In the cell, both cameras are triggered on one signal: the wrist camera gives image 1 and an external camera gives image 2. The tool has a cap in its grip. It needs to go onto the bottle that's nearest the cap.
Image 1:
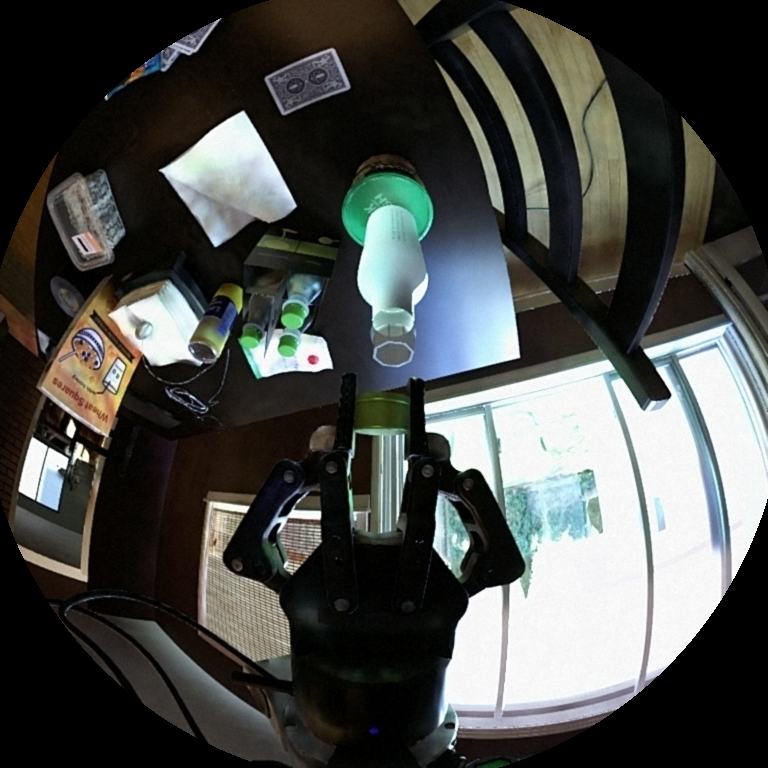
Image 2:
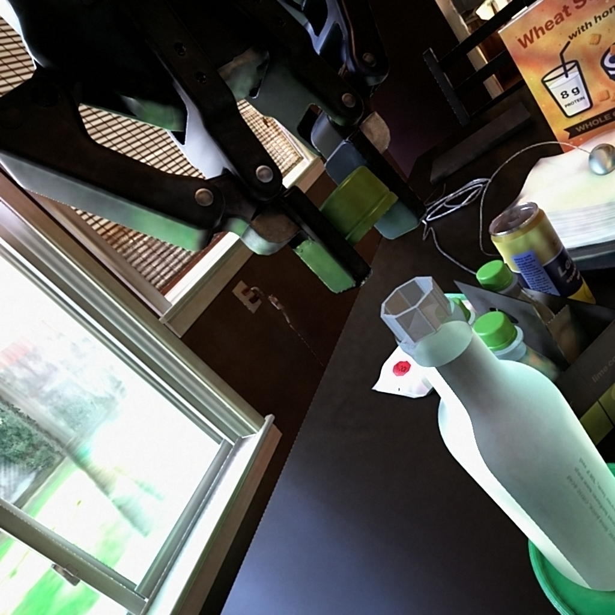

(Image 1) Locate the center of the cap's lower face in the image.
(382, 399)

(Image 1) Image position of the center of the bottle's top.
(393, 354)

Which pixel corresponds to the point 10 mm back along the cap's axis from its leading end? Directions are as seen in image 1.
(381, 419)

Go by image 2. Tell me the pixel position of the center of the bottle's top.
(405, 296)

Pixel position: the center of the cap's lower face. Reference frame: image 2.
(369, 229)

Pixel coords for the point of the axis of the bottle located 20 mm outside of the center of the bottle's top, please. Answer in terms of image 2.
(372, 254)

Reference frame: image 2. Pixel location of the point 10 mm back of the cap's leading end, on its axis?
(347, 208)

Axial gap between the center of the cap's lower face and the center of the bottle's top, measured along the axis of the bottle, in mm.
26.8 mm

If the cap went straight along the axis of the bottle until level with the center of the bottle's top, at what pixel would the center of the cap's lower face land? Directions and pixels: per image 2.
(412, 286)

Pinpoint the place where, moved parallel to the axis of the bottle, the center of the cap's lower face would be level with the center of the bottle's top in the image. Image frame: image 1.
(383, 355)

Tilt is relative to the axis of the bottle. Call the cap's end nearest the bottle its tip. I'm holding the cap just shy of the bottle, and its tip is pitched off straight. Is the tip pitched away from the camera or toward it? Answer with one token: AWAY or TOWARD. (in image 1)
TOWARD

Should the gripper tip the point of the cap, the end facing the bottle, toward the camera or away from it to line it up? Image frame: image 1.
Away from it

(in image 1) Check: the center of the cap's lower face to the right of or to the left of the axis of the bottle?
Left

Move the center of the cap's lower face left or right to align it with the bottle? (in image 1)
Right

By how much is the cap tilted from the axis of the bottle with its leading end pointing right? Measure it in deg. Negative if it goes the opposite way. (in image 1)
1
